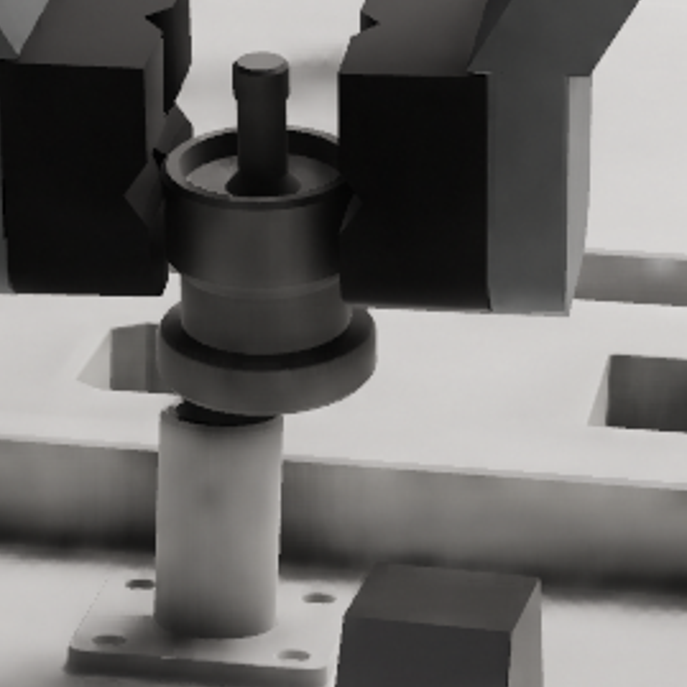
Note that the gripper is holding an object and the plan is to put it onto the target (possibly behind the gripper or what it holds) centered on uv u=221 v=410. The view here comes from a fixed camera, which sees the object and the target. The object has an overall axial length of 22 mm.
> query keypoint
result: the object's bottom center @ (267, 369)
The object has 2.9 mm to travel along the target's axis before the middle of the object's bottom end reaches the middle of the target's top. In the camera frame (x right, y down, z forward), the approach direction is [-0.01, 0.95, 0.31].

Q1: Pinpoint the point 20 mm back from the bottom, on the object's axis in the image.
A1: (261, 91)
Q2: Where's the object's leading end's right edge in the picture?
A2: (377, 367)
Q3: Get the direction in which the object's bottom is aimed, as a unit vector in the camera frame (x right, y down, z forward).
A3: [0.05, 0.88, 0.48]
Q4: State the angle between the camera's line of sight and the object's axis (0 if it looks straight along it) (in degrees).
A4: 63.9 degrees
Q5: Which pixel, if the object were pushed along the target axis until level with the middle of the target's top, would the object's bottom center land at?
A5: (265, 411)
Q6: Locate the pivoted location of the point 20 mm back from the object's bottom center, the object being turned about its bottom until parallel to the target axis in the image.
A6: (277, 74)
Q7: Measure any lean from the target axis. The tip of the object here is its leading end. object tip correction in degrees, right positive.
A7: -2.9
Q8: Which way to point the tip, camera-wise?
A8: Toward the camera.
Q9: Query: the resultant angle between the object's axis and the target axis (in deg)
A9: 11.1 degrees
